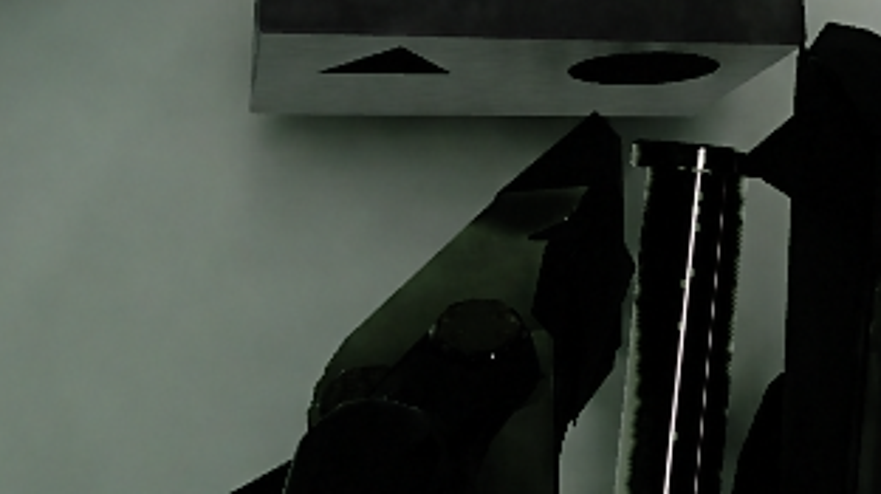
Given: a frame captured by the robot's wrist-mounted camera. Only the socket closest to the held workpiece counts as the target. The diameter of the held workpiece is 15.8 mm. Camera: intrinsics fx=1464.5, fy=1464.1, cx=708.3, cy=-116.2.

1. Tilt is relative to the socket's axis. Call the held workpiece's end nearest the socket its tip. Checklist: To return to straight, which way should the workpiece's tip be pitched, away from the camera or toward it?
The tip should be pitched 7.7° away from the camera.

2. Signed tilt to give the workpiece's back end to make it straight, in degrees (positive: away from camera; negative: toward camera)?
-7.7°

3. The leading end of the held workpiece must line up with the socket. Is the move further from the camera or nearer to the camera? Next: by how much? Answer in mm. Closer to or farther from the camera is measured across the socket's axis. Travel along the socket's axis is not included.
further, 2 mm

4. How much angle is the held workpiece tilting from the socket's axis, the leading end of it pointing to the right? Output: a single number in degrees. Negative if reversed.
8.2

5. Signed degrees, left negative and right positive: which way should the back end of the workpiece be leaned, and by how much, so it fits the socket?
+8.2°

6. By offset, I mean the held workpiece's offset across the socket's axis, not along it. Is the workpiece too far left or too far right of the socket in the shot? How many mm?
Right, 6 mm

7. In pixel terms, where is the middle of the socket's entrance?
[643, 69]

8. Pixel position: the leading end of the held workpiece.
[700, 146]

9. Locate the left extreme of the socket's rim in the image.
[568, 72]

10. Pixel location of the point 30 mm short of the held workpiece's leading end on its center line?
[674, 413]

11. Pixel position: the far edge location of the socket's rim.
[645, 84]

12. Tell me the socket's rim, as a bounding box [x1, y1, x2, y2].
[568, 52, 718, 84]

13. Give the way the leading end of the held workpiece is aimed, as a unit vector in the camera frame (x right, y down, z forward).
[0.09, -0.97, 0.20]

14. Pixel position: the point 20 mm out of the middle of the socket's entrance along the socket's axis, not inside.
[650, 238]

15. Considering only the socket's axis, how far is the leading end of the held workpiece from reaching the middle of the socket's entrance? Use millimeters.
10 mm

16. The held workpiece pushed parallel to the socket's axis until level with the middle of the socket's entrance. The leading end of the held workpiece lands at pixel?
[696, 63]
